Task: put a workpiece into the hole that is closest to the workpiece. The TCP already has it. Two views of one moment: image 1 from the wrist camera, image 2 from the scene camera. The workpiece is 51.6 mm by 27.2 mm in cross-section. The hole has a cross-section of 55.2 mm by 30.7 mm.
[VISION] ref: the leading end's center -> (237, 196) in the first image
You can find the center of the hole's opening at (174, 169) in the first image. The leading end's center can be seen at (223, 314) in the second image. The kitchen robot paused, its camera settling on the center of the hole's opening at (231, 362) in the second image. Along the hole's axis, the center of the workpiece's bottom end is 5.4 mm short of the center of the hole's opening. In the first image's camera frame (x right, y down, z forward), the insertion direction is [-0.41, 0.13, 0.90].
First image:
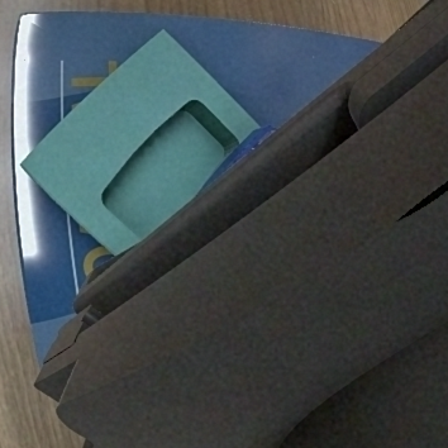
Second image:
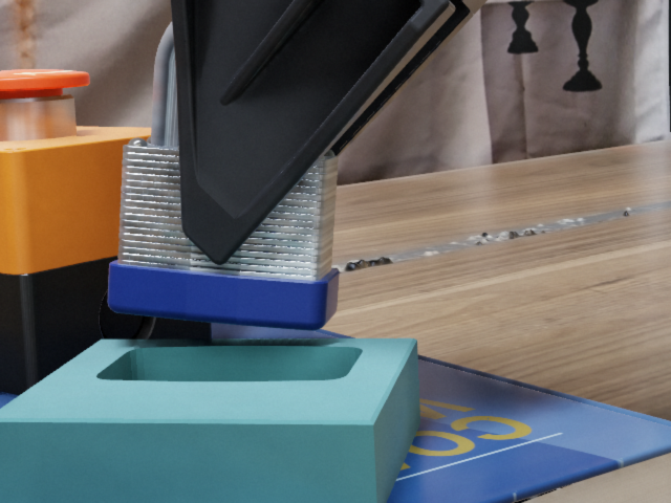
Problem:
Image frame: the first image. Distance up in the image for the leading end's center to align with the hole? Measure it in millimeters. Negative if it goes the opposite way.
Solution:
+16.1
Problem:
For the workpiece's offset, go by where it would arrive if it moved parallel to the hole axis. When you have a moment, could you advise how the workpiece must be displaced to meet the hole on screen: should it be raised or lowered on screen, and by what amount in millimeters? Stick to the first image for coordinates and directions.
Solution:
Raised, 16.1 mm
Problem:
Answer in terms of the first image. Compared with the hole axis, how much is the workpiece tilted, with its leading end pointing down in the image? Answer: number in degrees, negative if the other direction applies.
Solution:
-6
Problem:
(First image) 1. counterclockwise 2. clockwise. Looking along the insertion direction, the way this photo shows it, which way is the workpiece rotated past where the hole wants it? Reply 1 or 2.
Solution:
1
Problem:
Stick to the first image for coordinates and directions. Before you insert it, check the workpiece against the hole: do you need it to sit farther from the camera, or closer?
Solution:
Closer
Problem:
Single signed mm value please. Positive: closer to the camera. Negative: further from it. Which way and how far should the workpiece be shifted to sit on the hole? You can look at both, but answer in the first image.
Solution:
19.3
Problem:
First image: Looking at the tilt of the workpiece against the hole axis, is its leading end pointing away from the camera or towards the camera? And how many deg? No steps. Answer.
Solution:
3° away
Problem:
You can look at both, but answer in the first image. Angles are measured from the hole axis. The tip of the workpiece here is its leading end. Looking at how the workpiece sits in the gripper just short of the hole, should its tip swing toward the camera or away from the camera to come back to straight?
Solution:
Its tip should swing 3° toward the camera.
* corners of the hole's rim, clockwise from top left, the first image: (192, 92), (246, 147), (156, 253), (93, 195)
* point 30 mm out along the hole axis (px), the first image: (200, 156)
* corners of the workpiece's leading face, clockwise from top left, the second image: (101, 314), (135, 296), (338, 315), (321, 334)
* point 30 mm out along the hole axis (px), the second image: (223, 228)
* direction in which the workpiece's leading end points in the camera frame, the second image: [-0.06, 0.99, 0.13]
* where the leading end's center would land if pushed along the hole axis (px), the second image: (225, 337)
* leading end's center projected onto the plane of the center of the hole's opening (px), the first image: (231, 197)
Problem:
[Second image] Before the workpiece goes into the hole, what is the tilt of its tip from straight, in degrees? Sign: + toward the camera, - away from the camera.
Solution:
+2°
